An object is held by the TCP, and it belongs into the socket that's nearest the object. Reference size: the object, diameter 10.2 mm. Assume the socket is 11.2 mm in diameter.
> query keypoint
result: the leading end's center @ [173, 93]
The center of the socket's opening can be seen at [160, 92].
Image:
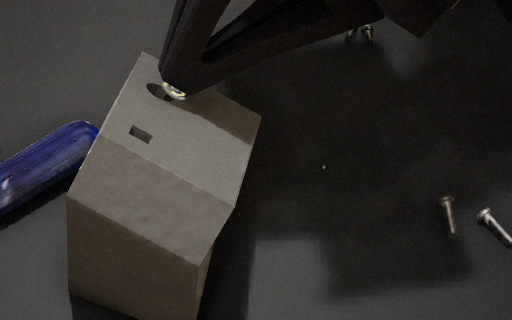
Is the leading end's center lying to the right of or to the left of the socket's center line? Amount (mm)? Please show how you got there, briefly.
Leading end at [173, 93], socket at [160, 92]
Gap along the axis ≈ 2.4 mm
Pushed straight in, it lands at [170, 99]
Its miss has a component of 11.9 px right
Scale that way ≈ 2.85 px/mm
Offset = 11.9 / 2.85 = 4.2 mm
Answer: 4.2 mm right

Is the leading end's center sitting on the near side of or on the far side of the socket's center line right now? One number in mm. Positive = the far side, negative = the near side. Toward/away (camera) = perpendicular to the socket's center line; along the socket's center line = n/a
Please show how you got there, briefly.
Leading end at [173, 93], socket at [160, 92]
Gap along the axis ≈ 2.4 mm
Pushed straight in, it lands at [170, 99]
Its miss has a component of 1.2 px to the near side
Scale that way ≈ 1.09 px/mm
Offset = 1.2 / 1.09 = 1.1 mm
Answer: -1.1

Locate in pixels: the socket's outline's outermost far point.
[163, 87]

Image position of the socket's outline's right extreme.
[174, 100]

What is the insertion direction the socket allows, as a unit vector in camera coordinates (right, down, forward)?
[-0.47, 0.79, 0.39]

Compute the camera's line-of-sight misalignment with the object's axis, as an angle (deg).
68

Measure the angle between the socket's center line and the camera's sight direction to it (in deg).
68

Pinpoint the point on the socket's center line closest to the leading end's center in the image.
[163, 86]
